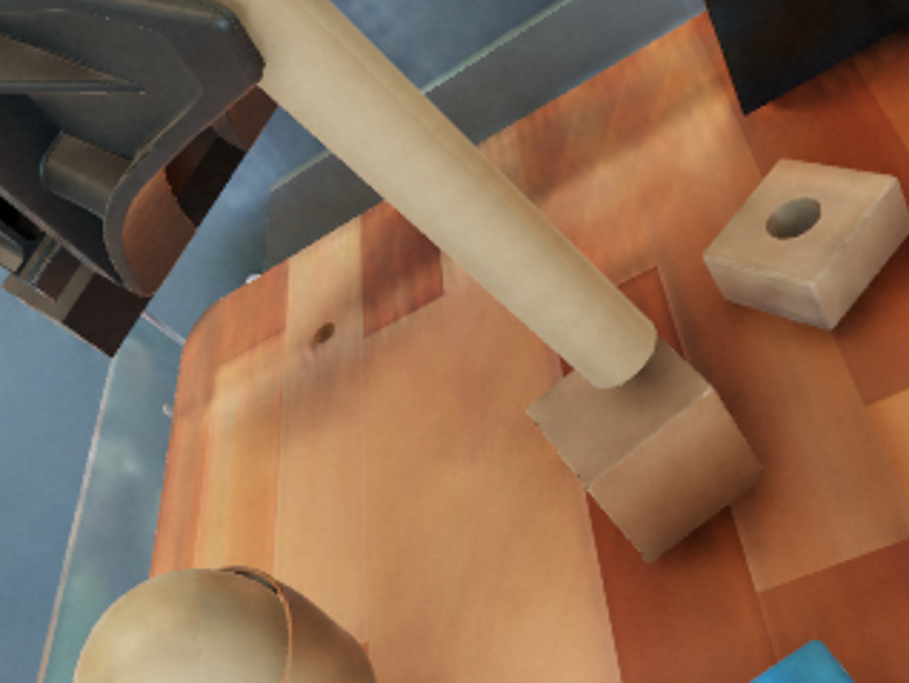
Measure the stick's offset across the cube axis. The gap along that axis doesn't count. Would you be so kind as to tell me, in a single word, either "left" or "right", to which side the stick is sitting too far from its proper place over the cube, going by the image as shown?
right
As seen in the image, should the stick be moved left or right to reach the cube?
Left
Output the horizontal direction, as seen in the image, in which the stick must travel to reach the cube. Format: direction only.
left
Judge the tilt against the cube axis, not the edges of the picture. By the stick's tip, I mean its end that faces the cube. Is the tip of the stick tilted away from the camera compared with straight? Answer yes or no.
no
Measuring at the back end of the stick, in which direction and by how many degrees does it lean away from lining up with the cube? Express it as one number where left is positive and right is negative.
+9°
